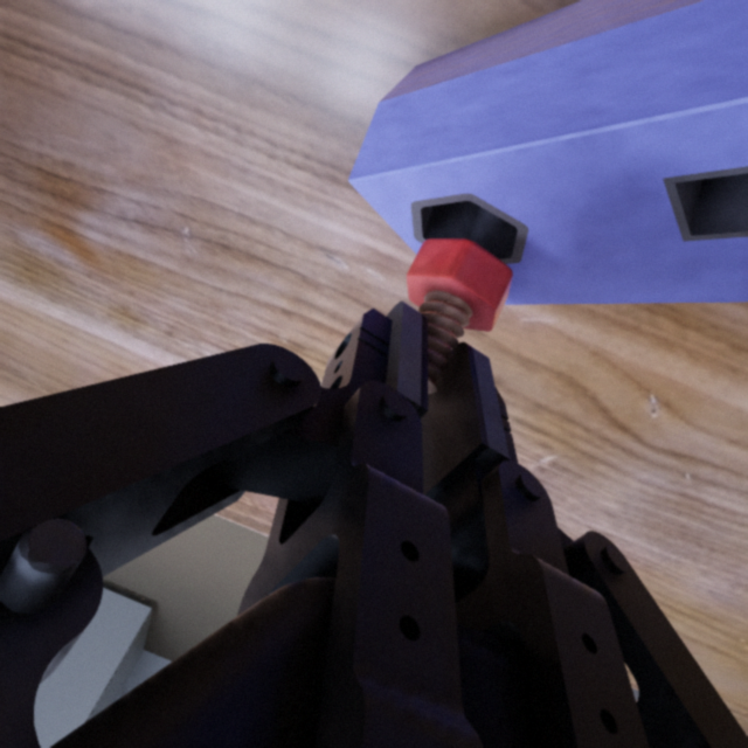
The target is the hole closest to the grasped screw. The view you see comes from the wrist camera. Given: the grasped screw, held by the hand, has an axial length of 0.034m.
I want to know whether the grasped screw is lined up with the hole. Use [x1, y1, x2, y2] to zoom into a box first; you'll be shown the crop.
[360, 150, 640, 430]
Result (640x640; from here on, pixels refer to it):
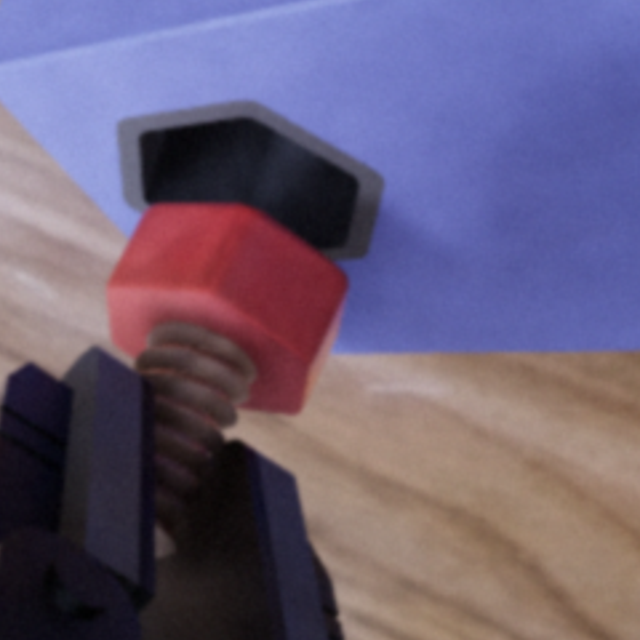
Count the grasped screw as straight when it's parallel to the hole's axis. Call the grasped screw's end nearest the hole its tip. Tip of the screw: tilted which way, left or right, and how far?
8° to the right
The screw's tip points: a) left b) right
b
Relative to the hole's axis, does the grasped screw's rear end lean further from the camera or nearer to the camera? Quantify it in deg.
0°
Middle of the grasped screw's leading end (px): (249, 260)
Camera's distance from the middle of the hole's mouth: 14.7 cm
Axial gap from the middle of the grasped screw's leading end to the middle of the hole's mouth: 7.7 mm
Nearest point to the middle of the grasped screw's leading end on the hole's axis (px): (225, 253)
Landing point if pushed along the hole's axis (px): (268, 198)
